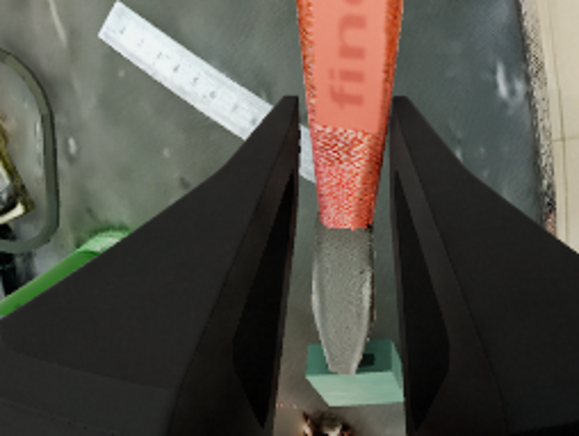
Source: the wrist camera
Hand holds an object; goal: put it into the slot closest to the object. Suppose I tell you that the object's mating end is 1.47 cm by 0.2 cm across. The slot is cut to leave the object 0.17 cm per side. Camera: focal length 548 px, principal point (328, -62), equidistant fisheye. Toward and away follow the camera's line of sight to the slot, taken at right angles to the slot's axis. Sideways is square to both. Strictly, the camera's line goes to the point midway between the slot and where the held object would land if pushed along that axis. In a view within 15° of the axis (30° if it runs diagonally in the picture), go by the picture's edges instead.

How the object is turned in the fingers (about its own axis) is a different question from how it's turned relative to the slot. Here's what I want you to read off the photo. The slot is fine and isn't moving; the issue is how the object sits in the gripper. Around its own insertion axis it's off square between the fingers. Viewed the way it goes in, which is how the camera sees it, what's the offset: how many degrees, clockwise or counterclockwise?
11 degrees clockwise
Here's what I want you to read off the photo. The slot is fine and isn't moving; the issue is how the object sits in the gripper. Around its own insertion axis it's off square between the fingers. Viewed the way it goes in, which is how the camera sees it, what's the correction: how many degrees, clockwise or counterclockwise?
11 degrees counterclockwise
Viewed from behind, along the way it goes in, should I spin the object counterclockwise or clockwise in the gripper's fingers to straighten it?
counterclockwise
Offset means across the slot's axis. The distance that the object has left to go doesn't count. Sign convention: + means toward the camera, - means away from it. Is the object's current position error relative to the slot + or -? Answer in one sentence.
The error is +.
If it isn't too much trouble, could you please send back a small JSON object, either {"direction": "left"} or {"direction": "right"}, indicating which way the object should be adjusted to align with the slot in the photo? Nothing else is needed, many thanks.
{"direction": "right"}
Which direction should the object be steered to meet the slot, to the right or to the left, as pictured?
It should be steered to the right.
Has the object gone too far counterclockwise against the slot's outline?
No
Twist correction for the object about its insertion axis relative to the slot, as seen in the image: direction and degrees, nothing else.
counterclockwise 10°
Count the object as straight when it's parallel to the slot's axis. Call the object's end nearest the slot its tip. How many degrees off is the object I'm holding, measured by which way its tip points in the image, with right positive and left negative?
-12°
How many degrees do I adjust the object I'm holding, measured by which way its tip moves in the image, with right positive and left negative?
12°
